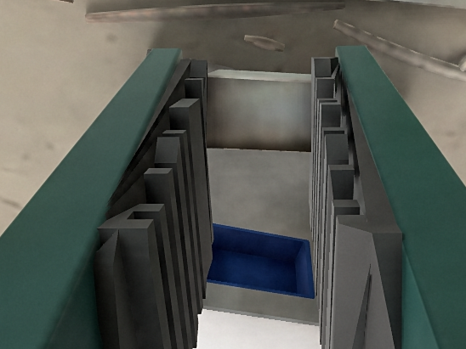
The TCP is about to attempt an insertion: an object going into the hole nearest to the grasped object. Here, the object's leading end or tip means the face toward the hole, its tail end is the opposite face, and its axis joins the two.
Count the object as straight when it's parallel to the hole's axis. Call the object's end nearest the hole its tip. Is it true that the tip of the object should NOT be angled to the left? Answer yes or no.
no
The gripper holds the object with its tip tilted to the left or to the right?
The tip is tilted to the right.
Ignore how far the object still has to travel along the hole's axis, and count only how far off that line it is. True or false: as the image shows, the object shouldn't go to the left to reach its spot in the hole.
True
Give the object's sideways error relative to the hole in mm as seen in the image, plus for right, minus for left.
-5.0 mm
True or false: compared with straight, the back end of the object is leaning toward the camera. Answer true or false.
false
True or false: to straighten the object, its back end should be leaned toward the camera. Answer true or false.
true
